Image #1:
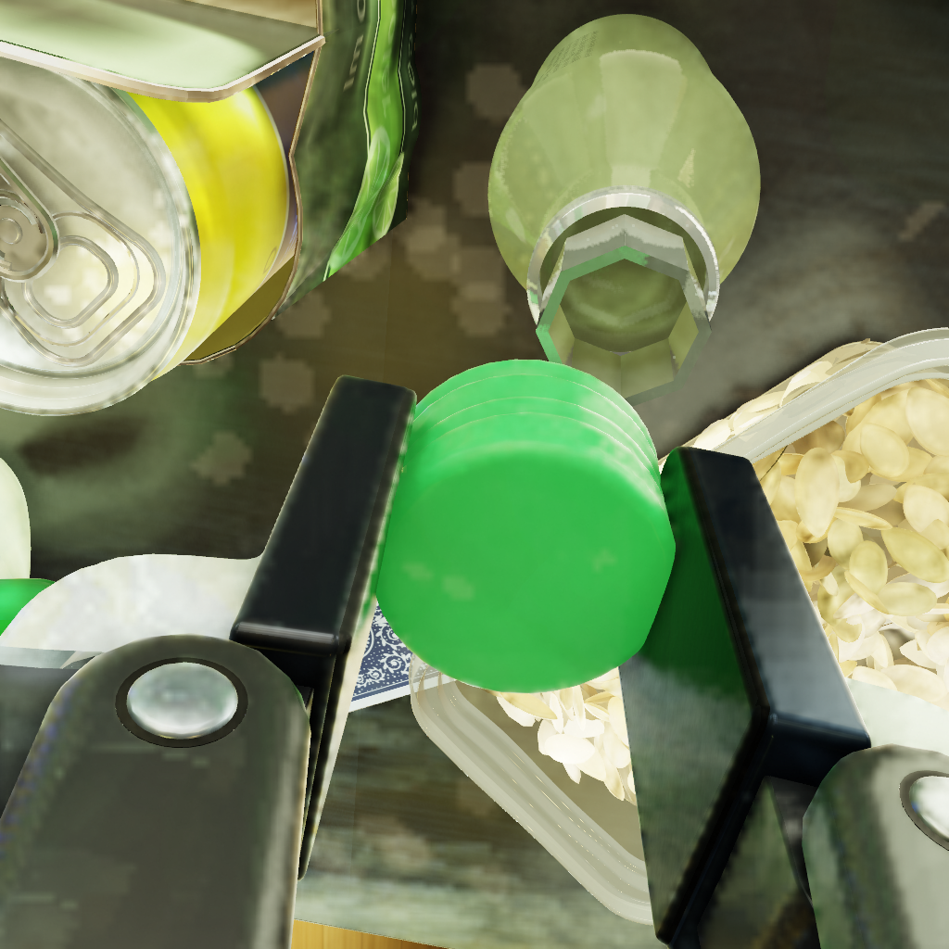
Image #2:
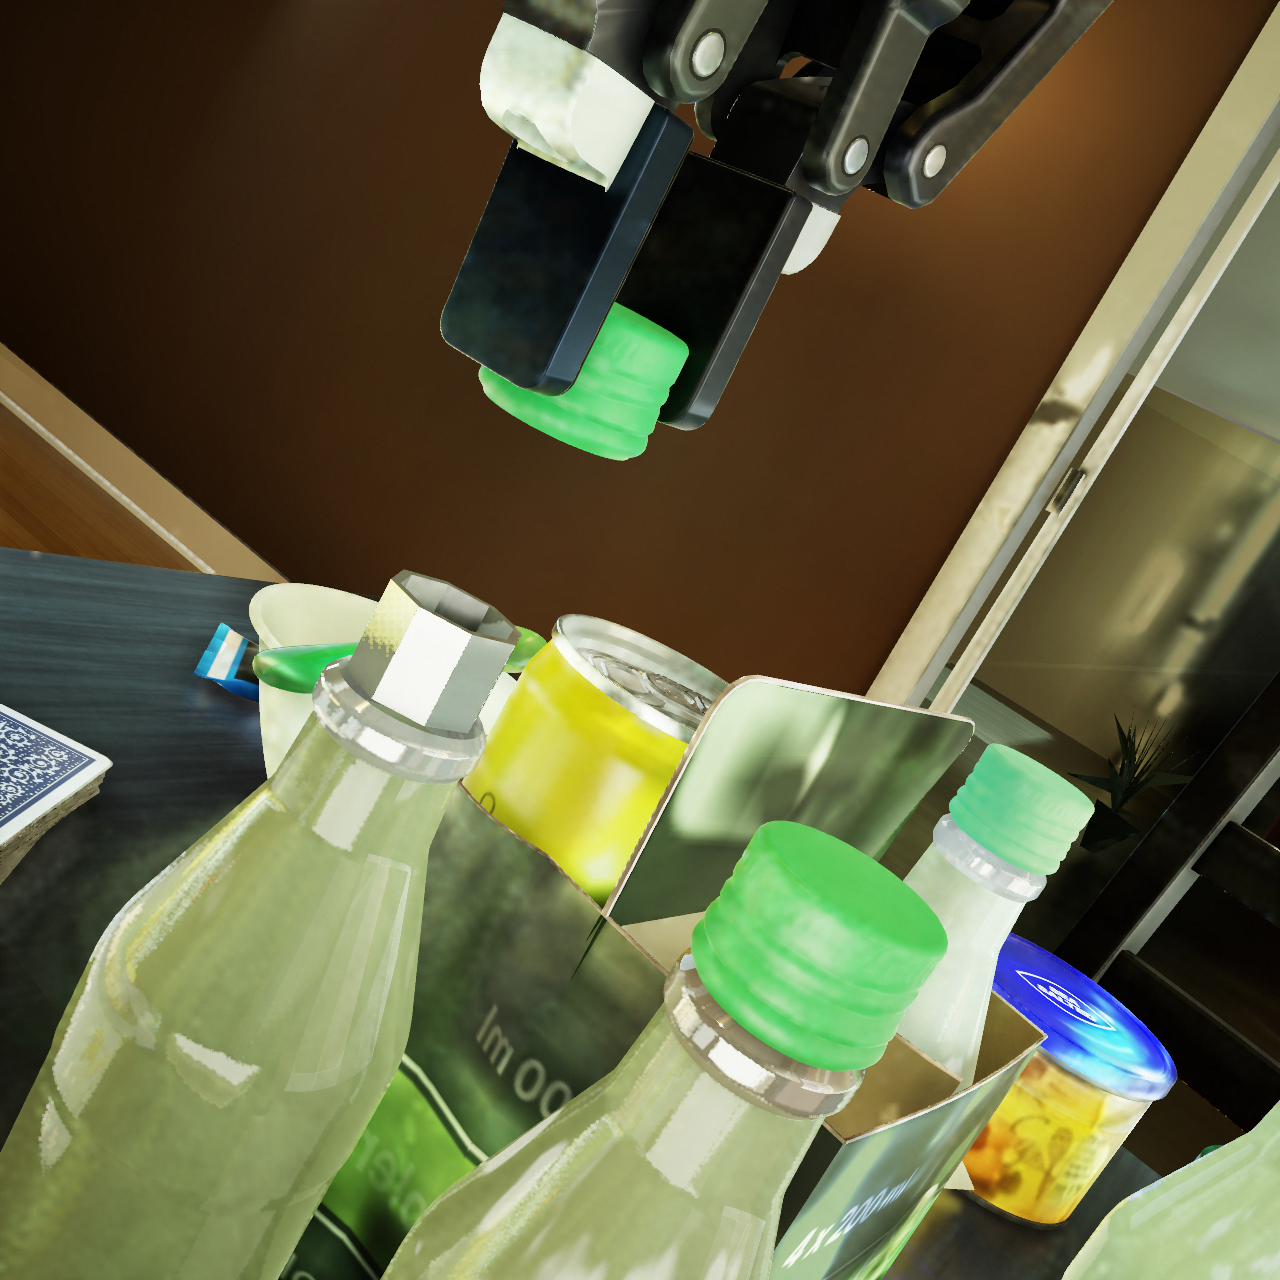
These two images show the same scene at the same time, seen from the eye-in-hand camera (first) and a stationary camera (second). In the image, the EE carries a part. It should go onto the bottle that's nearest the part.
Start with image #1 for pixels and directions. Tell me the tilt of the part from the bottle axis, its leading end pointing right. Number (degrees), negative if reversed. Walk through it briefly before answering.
Leading end at (522, 474)
10 mm back along its center line: (522, 529)
If it were straight, that would be at (513, 528)
The difference has a component of 9.5 px right
At about 11.24 px/mm, that's 9.5 / 11.24 = 0.8 mm
Its rear end leans asin(0.8 / 10) = 5° that way, so its leading end points left
=> -5

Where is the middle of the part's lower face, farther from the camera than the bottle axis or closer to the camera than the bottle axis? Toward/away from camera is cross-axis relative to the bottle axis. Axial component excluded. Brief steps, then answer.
Image #1: leading end at (522, 474), bottle at (622, 331)
Image #2: leading end at (556, 423), bottle at (458, 606)
Let g be the gap along the axis, d the offset away from image #1's camera, and s the offset to the right in image #1
s ≈ -9.2 mm
In image #1 it looks 13.6 mm out along the axis: 0.35 g + 0.93 d + 0.1 s = 13.6
In image #2 it looks 29.8 mm out along the axis: 0.97 g + 0.13 d - 0.22 s = 29.8
Solving: g = 28.0 mm, d = 5.1 mm
=> Farther
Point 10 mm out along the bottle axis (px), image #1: (622, 363)
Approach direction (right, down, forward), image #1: [0.13, -0.48, 0.87]
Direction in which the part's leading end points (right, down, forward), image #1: [0.05, -0.49, 0.87]
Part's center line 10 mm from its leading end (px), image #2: (586, 359)
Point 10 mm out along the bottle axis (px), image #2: (490, 544)
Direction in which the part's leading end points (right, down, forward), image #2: [-0.44, 0.85, 0.29]
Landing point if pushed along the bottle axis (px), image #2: (469, 591)
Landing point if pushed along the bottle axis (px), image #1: (542, 365)

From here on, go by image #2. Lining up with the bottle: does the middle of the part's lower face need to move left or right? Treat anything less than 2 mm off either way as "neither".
neither

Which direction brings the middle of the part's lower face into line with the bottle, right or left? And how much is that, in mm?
0.3 mm left
